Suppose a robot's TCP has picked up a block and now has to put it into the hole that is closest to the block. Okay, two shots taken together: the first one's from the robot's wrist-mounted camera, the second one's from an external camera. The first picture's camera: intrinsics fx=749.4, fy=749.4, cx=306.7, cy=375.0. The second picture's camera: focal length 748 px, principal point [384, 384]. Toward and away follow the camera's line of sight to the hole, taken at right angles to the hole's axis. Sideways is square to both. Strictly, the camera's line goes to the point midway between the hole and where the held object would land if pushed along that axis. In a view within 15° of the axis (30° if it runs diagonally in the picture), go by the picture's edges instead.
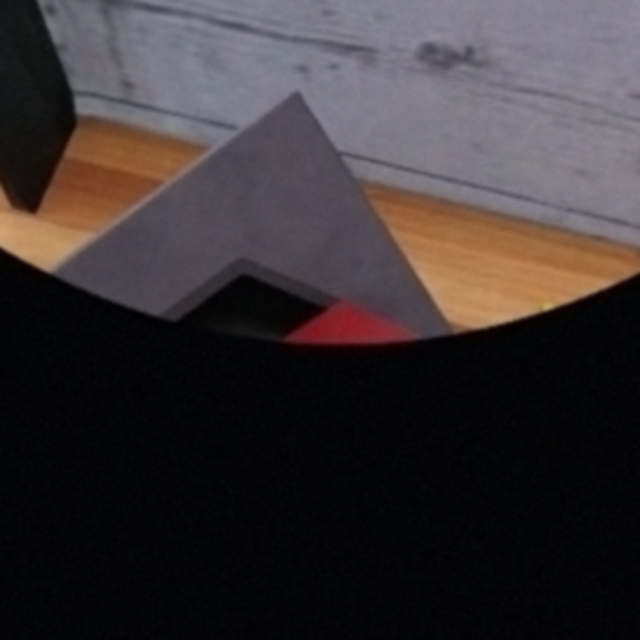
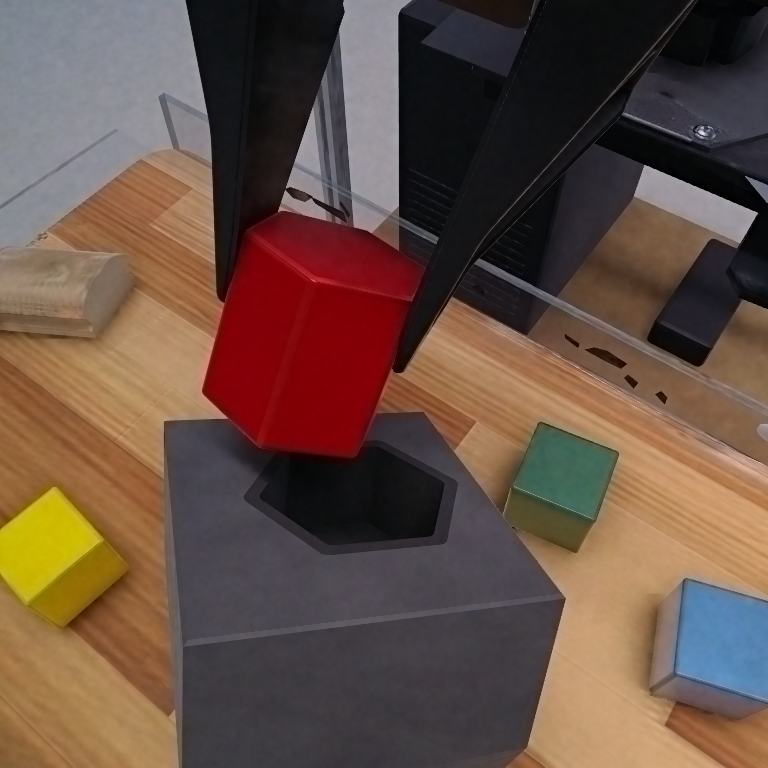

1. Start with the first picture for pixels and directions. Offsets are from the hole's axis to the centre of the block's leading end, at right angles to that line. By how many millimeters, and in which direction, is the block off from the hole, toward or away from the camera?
8 mm away from the camera
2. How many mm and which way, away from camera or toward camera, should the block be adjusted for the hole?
8 mm toward the camera.
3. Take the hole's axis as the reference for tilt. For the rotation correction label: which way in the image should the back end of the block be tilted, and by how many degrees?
Right, 12°
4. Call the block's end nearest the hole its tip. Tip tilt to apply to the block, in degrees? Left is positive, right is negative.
+12°
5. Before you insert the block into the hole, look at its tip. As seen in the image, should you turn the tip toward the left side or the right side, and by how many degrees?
The left side, 12 degrees
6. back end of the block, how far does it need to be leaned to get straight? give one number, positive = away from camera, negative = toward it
+6°
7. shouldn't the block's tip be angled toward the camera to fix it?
yes
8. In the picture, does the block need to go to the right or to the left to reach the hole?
It needs to go to the left.
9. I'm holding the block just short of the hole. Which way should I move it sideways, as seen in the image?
Left.
